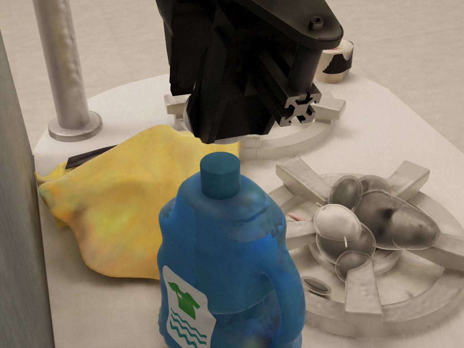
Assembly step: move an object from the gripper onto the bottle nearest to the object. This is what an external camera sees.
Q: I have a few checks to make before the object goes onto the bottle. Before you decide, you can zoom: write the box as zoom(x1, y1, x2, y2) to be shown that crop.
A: zoom(140, 70, 260, 190)
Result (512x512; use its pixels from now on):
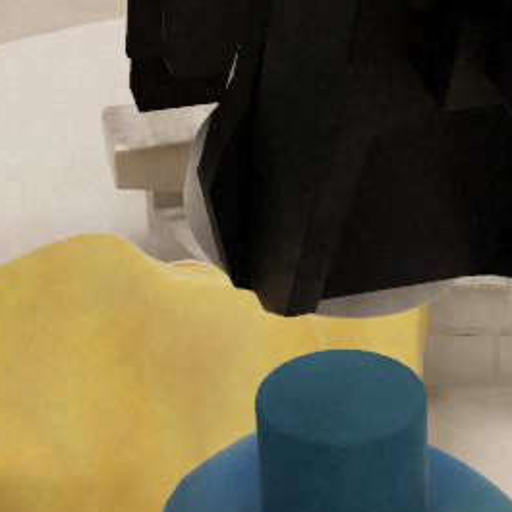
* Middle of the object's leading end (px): (328, 219)
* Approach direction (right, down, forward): [0.02, 0.82, 0.58]
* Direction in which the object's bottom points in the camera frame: [-0.19, 0.68, 0.71]
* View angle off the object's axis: 49.3°
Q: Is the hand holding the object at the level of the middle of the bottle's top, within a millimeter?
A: No
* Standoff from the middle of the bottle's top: 18.4 mm
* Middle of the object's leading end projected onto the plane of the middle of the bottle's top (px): (335, 398)
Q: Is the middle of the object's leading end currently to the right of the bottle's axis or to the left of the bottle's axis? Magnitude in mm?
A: Left, 0.5 mm
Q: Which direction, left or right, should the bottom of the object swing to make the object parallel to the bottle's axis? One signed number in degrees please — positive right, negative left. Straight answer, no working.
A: 11.5
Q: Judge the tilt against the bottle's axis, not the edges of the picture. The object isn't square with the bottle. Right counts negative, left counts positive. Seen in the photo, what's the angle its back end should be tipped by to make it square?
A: 11.5°
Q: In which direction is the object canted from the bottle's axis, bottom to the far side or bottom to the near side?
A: Far side
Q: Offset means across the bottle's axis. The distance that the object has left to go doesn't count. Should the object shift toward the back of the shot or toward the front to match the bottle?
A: Toward the back
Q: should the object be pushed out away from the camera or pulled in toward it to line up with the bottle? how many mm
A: pushed out away from the camera, 0.7 mm
